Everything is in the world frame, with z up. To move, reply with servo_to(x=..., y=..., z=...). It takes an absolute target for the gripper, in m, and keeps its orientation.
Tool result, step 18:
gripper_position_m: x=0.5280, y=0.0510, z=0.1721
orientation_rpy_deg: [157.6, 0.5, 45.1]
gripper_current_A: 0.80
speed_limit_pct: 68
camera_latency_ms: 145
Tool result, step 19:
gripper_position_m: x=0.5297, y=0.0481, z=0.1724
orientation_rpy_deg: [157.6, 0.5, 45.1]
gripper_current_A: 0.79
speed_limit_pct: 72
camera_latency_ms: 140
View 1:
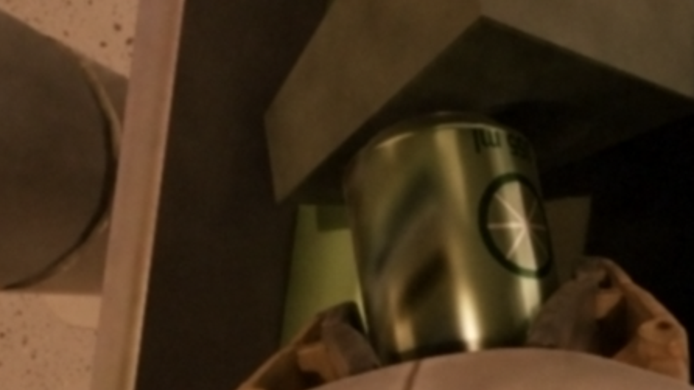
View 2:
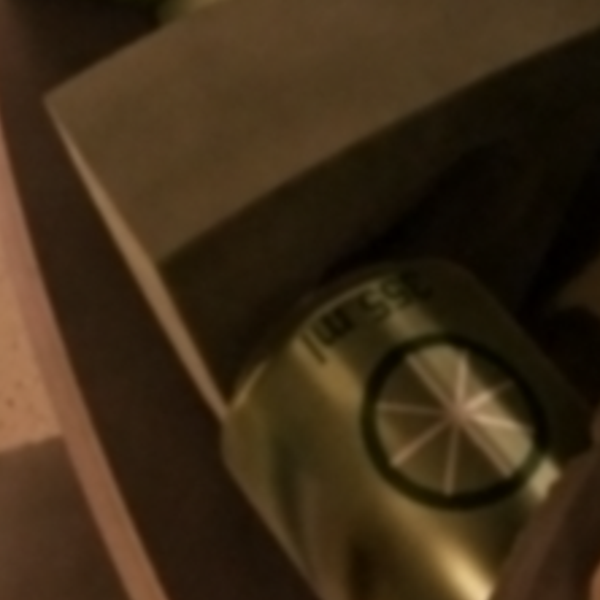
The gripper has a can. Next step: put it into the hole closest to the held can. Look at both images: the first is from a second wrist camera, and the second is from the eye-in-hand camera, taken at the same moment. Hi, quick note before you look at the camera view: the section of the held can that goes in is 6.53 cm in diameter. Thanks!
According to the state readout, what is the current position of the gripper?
x=0.5297, y=0.0481, z=0.1724

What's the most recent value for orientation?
[157.6, 0.5, 45.1]

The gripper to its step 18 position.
servo_to(x=0.5280, y=0.0510, z=0.1721)

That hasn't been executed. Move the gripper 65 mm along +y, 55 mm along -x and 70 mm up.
servo_to(x=0.4747, y=0.1131, z=0.2424)
